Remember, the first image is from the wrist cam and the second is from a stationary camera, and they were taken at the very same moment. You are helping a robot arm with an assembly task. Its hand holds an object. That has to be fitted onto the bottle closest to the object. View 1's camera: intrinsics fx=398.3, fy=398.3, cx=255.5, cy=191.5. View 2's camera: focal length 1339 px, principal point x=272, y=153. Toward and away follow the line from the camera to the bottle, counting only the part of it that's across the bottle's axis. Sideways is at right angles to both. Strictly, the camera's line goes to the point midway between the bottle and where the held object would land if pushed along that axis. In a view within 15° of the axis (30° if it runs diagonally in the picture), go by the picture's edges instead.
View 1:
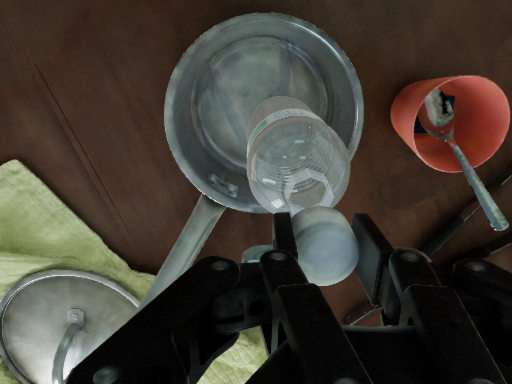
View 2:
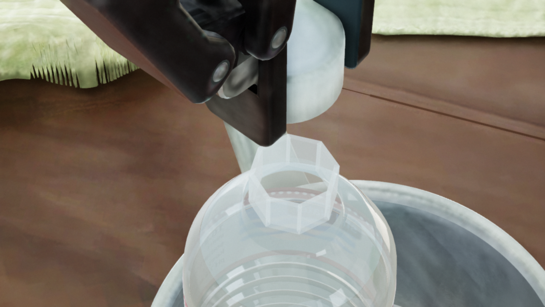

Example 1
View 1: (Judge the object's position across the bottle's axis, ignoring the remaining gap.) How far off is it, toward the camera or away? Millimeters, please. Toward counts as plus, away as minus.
-4.6 mm

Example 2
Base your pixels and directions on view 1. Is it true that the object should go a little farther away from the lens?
No

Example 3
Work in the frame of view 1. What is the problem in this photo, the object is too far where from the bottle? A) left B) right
A
